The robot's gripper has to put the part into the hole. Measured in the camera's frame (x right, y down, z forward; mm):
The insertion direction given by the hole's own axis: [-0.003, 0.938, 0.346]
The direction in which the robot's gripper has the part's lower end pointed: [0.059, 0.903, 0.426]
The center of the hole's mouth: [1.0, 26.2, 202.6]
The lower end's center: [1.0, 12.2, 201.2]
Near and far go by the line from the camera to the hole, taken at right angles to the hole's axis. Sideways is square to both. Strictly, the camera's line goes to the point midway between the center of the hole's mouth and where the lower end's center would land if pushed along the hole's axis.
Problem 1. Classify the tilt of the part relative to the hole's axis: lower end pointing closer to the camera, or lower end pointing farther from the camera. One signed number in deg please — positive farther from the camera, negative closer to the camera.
5

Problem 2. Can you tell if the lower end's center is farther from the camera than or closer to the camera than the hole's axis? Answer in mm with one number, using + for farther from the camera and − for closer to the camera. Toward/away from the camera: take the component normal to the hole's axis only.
3.5

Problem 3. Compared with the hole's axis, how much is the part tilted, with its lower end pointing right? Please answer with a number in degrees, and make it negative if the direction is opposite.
4
